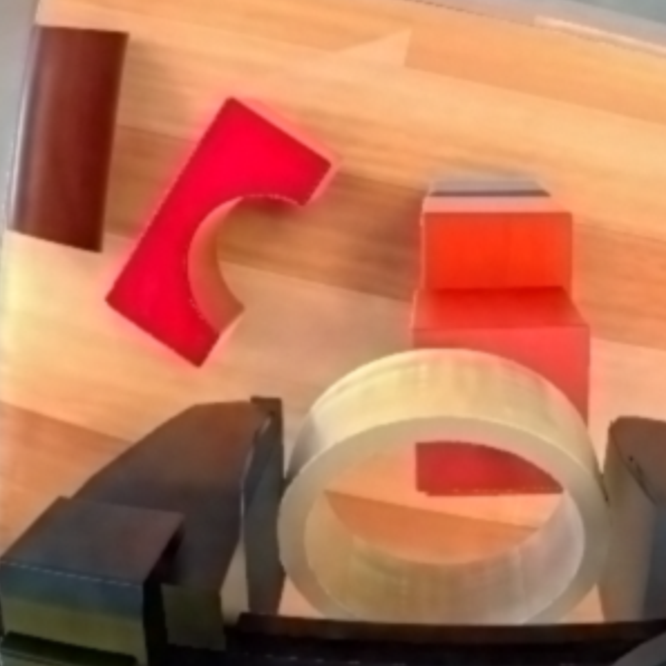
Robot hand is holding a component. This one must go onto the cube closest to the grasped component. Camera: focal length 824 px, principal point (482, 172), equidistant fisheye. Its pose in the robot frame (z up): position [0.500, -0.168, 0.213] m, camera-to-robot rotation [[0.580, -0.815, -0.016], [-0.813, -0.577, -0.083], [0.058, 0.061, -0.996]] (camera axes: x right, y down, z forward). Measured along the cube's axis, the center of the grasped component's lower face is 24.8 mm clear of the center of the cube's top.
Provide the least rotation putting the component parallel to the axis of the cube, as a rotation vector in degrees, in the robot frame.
[-8, 11, 0]
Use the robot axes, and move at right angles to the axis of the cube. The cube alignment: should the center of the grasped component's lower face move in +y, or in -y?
-y
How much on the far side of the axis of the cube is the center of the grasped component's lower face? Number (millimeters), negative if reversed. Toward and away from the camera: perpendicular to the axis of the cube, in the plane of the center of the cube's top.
-1.2
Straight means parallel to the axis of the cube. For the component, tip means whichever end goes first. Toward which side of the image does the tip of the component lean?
Right
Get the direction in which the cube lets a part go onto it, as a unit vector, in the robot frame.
[0.00, 0.00, -1.00]
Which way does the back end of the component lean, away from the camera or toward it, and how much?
Away from the camera, 14 degrees.
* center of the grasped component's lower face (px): (443, 476)
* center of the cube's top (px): (502, 413)
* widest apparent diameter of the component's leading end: 300 px
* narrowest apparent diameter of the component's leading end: 232 px
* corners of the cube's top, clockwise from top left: (409, 329), (592, 324), (588, 488), (415, 495)
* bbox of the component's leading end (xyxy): [293, 347, 593, 580]
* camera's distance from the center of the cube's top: 13.7 cm
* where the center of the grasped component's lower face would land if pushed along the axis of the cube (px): (441, 414)
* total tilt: 14°
